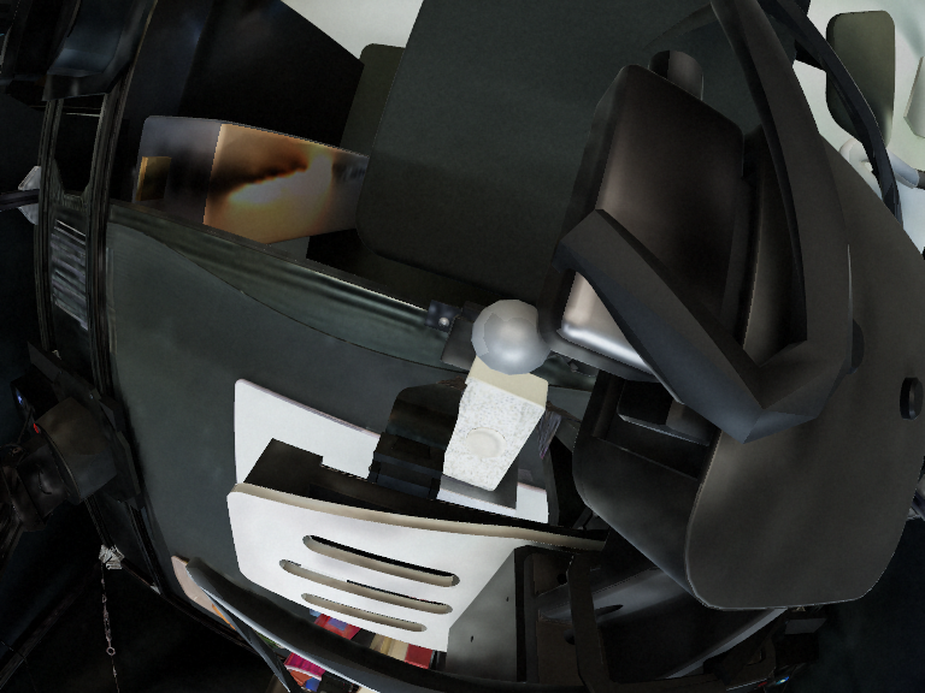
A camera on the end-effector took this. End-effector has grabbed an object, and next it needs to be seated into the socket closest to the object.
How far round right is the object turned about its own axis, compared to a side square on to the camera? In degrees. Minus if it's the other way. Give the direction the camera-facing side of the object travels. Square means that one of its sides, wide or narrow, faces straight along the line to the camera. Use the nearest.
5
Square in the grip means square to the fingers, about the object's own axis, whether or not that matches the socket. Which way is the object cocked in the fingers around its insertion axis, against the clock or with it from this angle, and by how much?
With the clock, 8°
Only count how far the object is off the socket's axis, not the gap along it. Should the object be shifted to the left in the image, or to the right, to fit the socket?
It should be shifted to the left.
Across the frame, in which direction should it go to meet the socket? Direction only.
left
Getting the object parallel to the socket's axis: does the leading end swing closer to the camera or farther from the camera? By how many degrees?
12° closer
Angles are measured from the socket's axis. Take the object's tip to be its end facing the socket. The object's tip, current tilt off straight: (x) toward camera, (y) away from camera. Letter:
y
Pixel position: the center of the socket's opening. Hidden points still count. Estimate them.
(447, 465)
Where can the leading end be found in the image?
(467, 468)
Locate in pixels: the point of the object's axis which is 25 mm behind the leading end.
(480, 440)
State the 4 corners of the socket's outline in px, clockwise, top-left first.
(419, 443), (482, 462), (477, 489), (408, 467)
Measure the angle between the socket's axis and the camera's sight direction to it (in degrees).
52
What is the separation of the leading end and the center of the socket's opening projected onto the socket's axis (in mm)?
4.0
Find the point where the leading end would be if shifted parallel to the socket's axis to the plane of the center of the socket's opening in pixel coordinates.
(465, 473)
